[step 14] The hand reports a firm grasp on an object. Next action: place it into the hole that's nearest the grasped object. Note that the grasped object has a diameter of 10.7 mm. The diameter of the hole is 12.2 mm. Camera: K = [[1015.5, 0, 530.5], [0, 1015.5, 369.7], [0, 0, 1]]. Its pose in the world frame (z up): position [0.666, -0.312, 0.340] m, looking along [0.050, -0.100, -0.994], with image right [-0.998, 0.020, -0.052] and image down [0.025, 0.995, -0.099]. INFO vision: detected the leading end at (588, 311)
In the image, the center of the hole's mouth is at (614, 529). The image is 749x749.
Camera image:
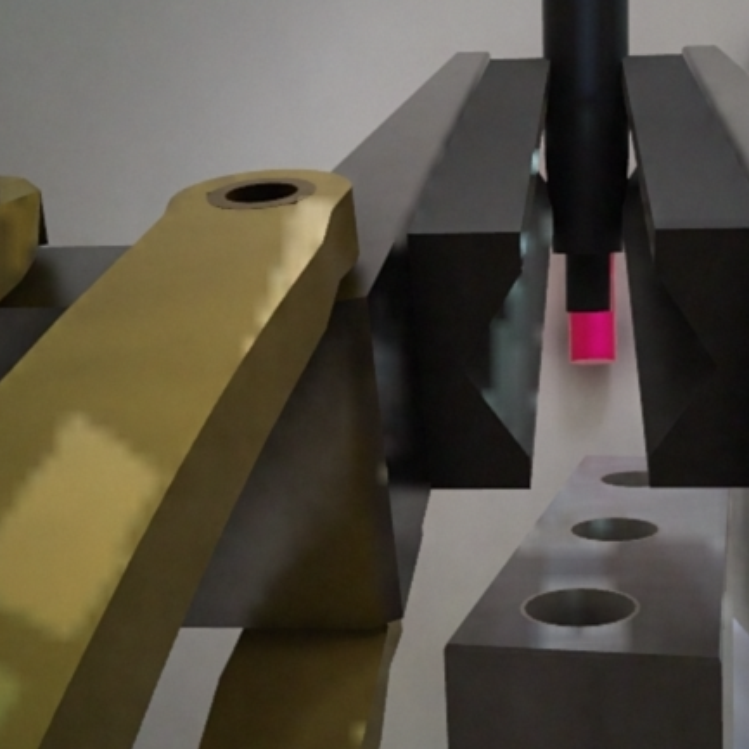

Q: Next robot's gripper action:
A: Move the object 2.8 mm right and 7.4 mm farther from the camera. Then guide it straight in.
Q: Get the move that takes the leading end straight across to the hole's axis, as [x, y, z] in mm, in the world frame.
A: [-3.0, -1.6, -7.1]
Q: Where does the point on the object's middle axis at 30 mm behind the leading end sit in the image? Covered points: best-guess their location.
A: (585, 72)
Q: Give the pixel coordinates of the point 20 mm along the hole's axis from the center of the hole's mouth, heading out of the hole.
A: (611, 387)
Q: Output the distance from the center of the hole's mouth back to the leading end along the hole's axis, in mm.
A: 31.1 mm
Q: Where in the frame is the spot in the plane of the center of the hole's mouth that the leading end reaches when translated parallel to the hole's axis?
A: (594, 544)
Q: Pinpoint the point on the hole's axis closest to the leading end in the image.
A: (609, 307)
